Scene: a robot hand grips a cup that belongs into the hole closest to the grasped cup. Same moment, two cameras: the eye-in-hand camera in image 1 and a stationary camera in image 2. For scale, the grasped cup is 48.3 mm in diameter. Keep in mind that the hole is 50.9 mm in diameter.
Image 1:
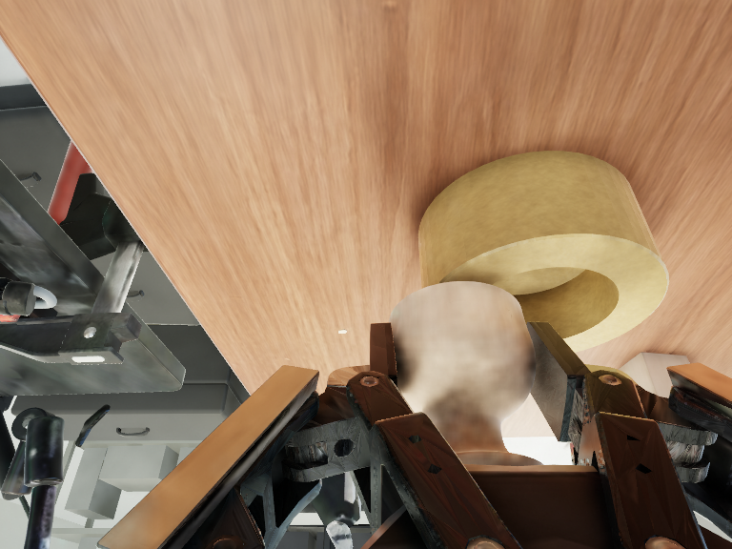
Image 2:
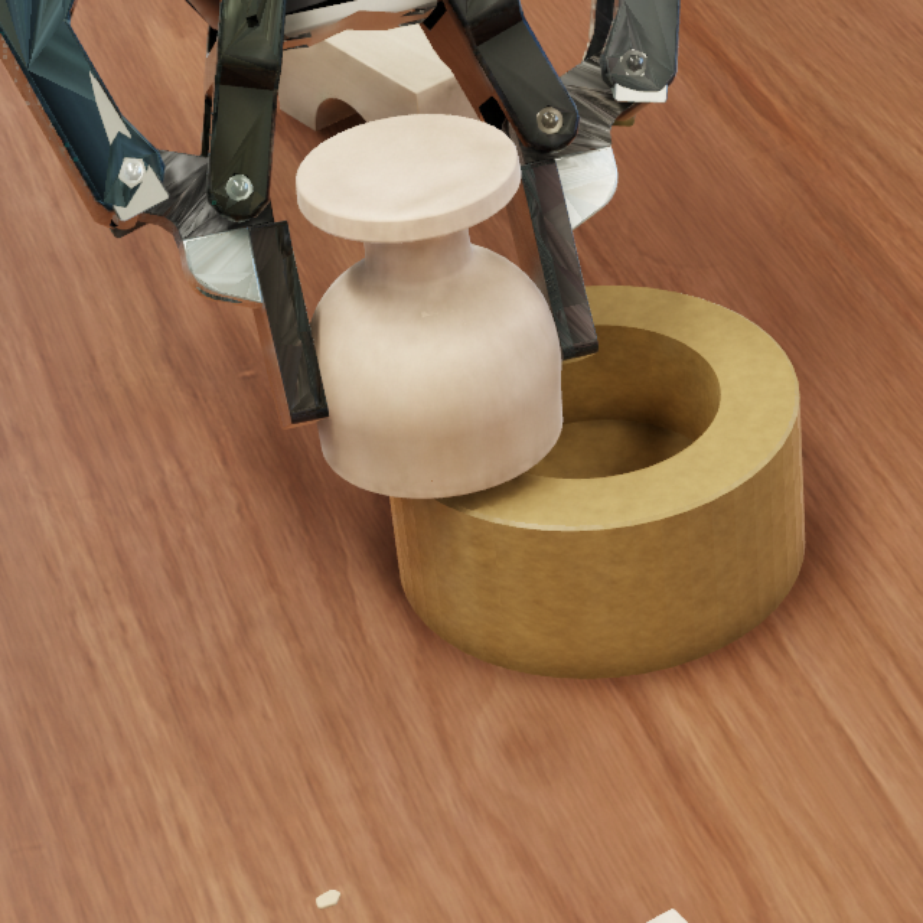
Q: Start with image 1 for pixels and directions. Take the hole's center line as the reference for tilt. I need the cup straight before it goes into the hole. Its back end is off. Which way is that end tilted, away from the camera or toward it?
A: Toward the camera.

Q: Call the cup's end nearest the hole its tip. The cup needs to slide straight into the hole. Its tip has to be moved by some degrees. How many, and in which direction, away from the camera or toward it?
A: 3 degrees, toward the camera.

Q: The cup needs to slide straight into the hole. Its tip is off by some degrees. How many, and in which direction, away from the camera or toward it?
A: 3 degrees, away from the camera.

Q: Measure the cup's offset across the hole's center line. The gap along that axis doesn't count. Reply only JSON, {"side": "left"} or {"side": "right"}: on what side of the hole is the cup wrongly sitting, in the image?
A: {"side": "left"}

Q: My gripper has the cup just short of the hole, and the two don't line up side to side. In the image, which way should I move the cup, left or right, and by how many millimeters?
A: Right, 29.4 mm

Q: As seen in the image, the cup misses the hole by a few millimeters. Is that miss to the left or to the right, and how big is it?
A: To the left, 29.4 mm
